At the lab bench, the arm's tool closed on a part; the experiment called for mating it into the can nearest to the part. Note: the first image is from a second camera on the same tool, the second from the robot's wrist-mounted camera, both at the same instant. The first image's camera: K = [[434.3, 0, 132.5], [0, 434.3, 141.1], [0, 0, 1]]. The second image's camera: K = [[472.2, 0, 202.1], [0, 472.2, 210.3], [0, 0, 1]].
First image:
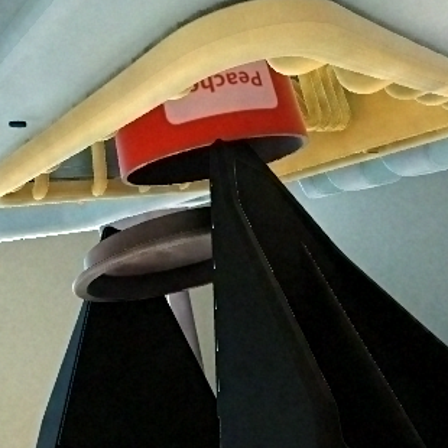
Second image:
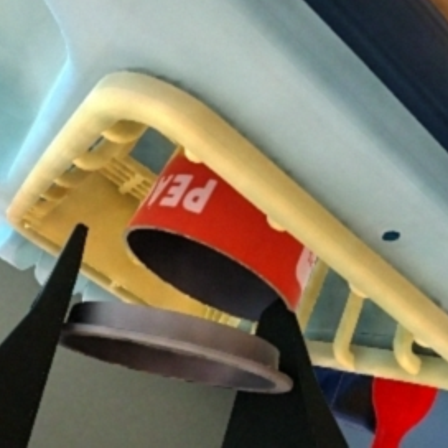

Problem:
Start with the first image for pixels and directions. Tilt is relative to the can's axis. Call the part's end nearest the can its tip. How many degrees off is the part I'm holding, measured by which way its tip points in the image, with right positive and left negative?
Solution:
-4°
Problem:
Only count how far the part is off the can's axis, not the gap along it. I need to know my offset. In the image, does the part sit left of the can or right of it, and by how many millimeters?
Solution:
Left of it, 17 mm
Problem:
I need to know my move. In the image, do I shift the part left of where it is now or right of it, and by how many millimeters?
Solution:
Right of it, 17 mm
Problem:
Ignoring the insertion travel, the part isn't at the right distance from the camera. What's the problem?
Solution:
It's too close to the camera.
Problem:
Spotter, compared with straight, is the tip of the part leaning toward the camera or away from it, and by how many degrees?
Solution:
Away from the camera, 14°
